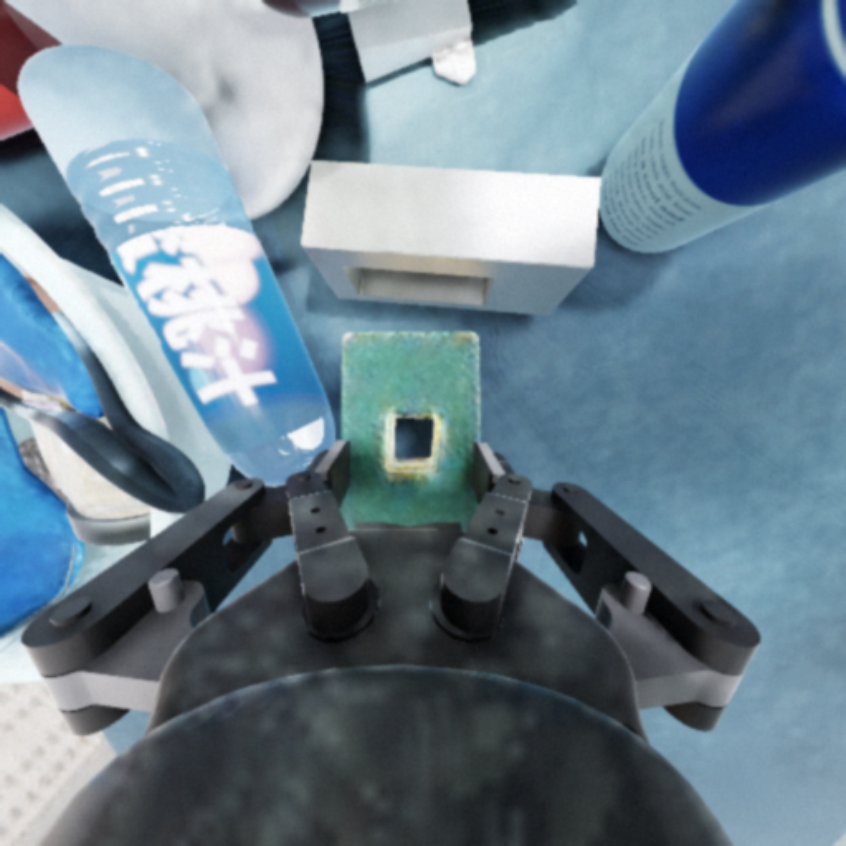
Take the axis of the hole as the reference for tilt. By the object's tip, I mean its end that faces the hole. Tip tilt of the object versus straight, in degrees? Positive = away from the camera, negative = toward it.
-4°
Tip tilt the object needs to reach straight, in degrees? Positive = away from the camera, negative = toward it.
+4°
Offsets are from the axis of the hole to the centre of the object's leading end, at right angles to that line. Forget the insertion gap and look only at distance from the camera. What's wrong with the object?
Too far from the camera.
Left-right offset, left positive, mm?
1.3 mm
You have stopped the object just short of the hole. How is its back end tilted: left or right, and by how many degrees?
Right, 6°
